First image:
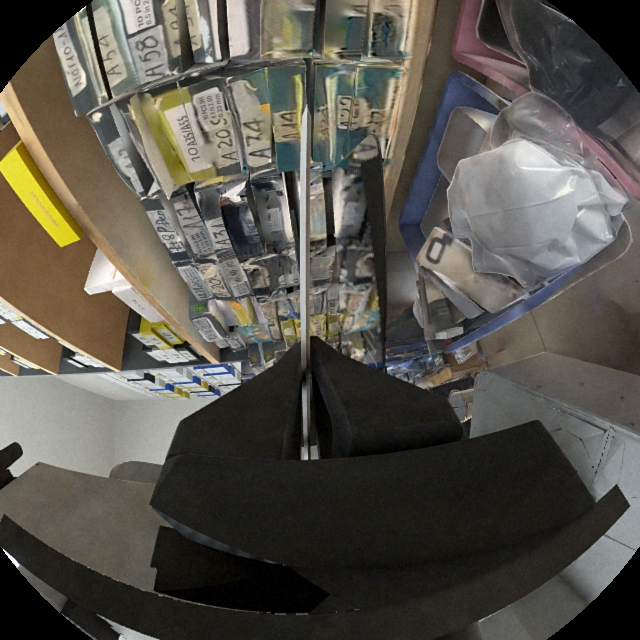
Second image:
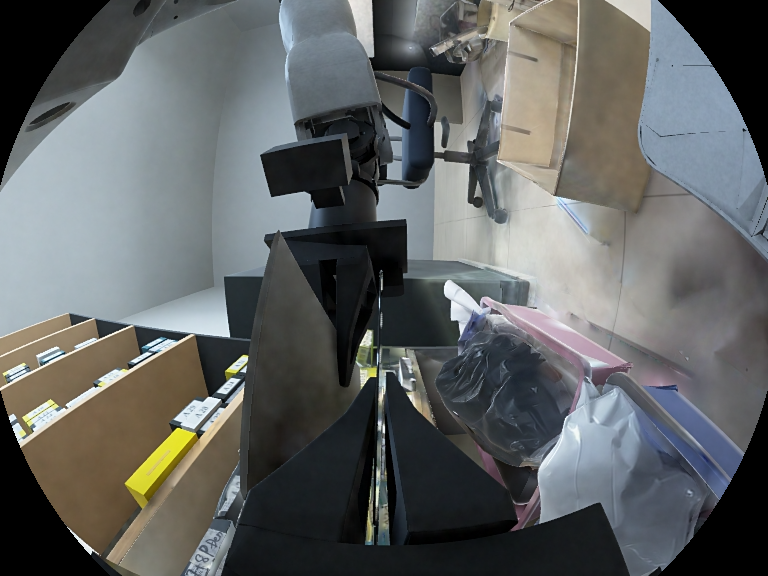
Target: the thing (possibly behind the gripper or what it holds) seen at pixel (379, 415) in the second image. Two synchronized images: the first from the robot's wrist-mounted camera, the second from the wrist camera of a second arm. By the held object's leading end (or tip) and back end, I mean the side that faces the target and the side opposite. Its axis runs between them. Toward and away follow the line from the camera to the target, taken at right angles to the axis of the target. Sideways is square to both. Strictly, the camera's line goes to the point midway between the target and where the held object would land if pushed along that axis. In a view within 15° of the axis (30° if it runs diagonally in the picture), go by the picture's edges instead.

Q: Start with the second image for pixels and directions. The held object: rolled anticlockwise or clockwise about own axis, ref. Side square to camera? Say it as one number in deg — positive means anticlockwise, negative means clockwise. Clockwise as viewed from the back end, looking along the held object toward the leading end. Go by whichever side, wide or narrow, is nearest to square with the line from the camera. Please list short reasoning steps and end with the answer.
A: Across its leading end, its midline runs from (336, 469) to (337, 331)
Square to the camera, that would run from (339, 467) to (335, 327)
So it's rolled about 9° anticlockwise
Final answer: 9

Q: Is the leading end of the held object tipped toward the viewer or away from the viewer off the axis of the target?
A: toward

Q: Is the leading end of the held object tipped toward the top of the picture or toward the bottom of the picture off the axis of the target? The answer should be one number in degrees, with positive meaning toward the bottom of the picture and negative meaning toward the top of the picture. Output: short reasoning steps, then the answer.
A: Leading end at (336, 397)
10 mm back along its center line: (320, 397)
If it were straight, that would be at (320, 396)
The difference has a component of 1.1 px toward the bottom of the picture
At about 1.62 px/mm, that's 1.1 / 1.62 = 0.7 mm
Its back end leans asin(0.7 / 10) = 4° that way, so its leading end points toward the top of the picture
Final answer: -4

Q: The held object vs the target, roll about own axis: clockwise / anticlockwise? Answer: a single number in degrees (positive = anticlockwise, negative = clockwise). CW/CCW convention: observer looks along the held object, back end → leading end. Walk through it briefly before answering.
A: Across its leading end, its midline runs from (336, 469) to (337, 331)
Matched to the target, that would run from (336, 469) to (338, 331)
So it's rolled about 0°
Final answer: 0
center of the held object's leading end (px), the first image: (307, 360)
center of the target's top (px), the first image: (355, 342)
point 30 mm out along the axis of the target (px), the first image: (297, 349)
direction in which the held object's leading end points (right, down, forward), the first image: [1.00, -0.01, 0.07]
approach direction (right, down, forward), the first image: [0.99, -0.12, 0.08]
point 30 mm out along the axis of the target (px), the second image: (328, 412)
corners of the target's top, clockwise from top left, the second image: (380, 258), (380, 379), (378, 469), (373, 537)
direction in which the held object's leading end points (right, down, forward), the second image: [1.00, -0.08, -0.05]
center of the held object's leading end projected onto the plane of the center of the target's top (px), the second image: (379, 399)
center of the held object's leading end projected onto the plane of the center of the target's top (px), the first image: (360, 353)

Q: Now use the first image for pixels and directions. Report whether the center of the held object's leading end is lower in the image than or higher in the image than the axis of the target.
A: lower

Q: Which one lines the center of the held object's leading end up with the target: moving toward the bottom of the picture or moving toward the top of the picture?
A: up
